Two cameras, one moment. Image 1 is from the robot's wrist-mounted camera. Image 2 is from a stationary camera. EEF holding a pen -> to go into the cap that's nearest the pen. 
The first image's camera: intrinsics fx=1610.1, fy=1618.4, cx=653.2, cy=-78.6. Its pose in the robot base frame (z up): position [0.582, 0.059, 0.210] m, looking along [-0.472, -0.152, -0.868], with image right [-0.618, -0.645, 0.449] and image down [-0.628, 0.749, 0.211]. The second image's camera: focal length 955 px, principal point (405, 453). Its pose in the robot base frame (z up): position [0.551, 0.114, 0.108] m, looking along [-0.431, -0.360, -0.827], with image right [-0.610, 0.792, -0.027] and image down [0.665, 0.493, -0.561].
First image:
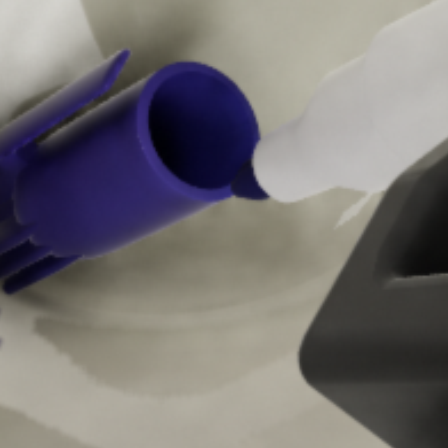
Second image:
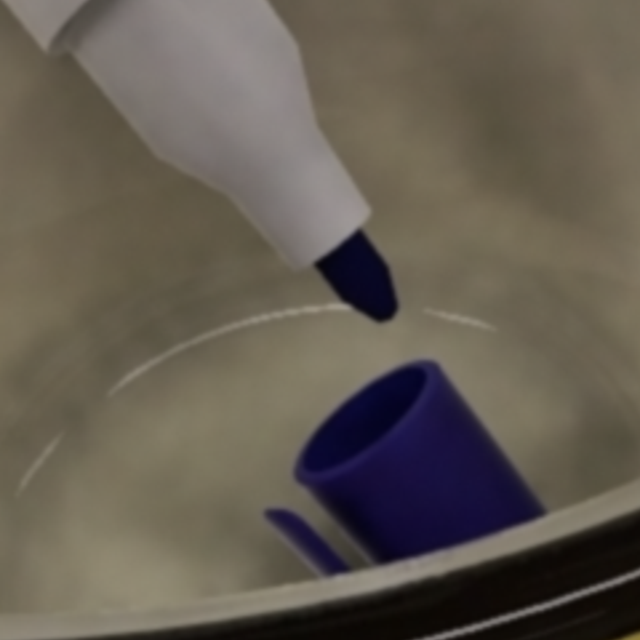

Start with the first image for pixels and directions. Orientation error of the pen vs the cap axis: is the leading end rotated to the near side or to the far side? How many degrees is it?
near side, 0.6°
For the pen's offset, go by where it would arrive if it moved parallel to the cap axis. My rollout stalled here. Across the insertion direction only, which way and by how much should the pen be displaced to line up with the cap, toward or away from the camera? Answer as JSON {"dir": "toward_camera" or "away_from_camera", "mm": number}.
{"dir": "away_from_camera", "mm": 5}
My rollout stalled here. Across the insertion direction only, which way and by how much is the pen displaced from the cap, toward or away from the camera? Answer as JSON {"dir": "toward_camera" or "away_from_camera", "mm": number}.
{"dir": "toward_camera", "mm": 5}
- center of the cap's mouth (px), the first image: (201, 129)
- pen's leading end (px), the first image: (235, 189)
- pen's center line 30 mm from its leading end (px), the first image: (436, 93)
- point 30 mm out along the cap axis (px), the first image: (386, 31)
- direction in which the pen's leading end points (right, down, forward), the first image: [-0.76, 0.38, 0.53]
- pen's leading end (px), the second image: (392, 319)
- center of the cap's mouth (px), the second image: (363, 418)
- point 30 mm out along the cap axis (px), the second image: (117, 118)
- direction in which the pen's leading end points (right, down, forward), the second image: [0.58, 0.73, 0.36]
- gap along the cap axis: 7 mm
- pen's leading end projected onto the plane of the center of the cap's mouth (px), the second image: (442, 384)
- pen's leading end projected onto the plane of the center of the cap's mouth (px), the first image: (196, 209)
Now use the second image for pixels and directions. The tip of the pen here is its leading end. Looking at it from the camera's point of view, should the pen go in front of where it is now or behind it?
behind
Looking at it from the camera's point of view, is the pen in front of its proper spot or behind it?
front
